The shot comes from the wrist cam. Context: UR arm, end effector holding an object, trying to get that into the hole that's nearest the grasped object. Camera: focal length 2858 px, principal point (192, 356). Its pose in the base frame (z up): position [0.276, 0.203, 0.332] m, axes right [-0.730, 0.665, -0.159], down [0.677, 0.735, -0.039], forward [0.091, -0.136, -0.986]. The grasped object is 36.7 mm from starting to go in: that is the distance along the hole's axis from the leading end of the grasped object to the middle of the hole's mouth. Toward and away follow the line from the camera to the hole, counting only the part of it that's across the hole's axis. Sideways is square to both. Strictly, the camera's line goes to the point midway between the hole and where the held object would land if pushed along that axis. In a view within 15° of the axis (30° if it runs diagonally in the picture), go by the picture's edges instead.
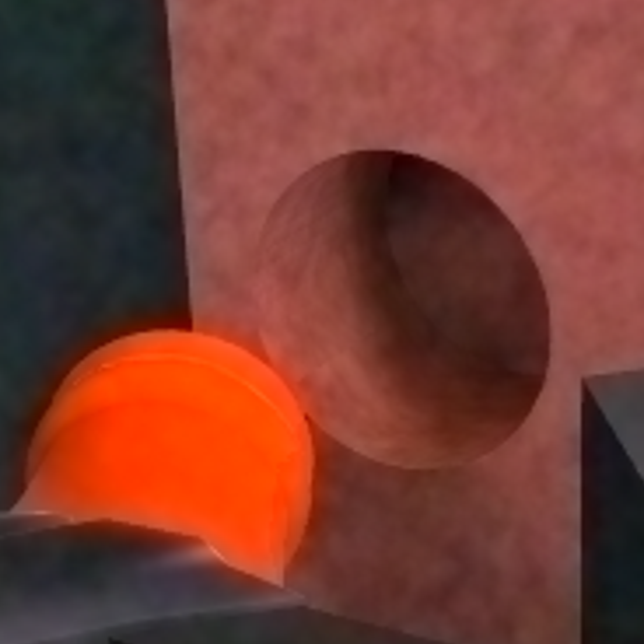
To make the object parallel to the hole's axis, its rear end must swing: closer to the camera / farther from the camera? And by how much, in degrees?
Farther, 14 degrees
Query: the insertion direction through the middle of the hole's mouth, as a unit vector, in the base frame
[-0.52, 0.00, -0.85]
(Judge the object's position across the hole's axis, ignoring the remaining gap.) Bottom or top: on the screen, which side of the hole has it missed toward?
top
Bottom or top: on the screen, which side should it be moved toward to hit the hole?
bottom
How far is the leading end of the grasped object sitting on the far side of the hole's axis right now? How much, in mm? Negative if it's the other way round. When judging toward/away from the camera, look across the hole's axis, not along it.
-1.6
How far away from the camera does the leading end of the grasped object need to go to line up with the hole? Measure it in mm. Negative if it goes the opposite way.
1.6
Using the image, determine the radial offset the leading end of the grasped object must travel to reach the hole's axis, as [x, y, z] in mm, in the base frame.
[1.5, 0.3, -0.9]
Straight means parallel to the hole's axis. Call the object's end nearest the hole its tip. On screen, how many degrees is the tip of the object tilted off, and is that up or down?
19°, up
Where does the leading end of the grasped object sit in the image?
(180, 446)
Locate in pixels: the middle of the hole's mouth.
(397, 312)
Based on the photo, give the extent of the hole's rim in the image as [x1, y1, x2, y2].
[253, 149, 550, 468]
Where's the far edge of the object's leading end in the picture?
(86, 520)
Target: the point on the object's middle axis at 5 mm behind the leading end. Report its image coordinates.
(169, 479)
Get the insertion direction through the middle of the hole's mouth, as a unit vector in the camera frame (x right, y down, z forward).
[0.52, -0.32, 0.80]
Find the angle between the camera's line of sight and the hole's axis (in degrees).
33 degrees
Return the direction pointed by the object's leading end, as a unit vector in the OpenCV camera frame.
[0.15, -0.46, 0.88]
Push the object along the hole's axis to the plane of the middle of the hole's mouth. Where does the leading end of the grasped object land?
(406, 296)
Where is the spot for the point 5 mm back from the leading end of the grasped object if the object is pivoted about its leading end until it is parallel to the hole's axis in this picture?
(144, 469)
